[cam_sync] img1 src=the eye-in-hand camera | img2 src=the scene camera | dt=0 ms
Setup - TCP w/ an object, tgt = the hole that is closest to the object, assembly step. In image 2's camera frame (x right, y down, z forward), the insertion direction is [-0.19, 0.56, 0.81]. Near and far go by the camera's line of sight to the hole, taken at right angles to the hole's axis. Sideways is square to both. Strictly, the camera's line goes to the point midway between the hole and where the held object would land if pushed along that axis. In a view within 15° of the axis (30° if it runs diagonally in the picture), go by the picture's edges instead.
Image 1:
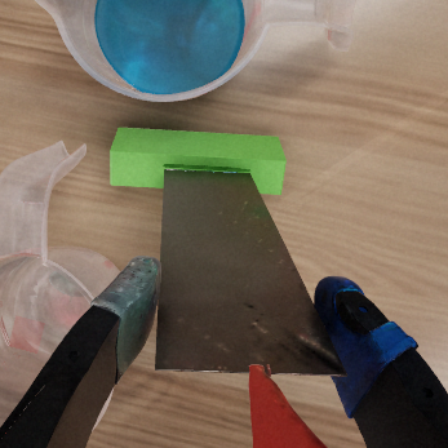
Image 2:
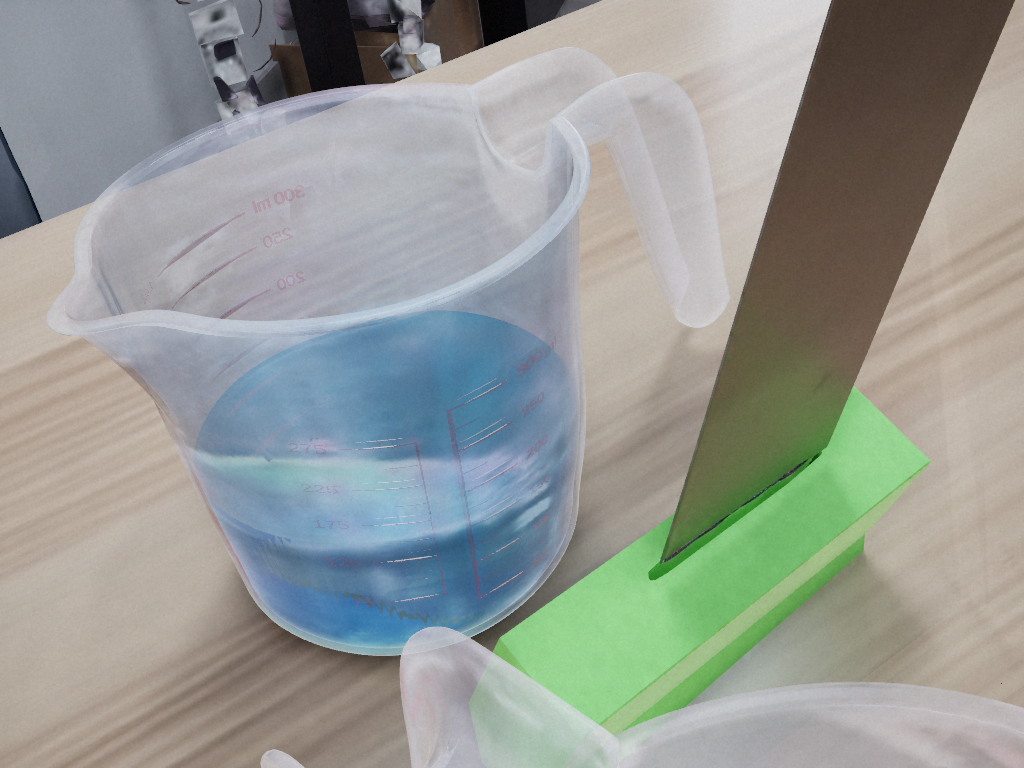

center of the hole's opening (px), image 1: [206, 167]
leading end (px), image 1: [207, 171]
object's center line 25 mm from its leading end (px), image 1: [212, 187]
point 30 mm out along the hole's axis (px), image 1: [207, 198]
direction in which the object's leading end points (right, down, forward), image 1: [-0.06, -0.24, 0.97]
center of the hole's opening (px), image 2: [739, 511]
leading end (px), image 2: [746, 504]
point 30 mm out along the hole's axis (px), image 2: [804, 420]
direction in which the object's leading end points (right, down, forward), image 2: [-0.12, 0.71, 0.69]
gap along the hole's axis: 2.9 mm
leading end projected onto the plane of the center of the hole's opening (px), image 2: [740, 512]
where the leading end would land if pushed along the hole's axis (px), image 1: [207, 168]

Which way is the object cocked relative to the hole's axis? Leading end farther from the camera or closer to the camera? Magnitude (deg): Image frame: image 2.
6° closer

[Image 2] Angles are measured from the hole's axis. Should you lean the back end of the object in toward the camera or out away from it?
toward

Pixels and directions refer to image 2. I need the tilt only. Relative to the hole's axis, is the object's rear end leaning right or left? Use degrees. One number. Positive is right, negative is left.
-10
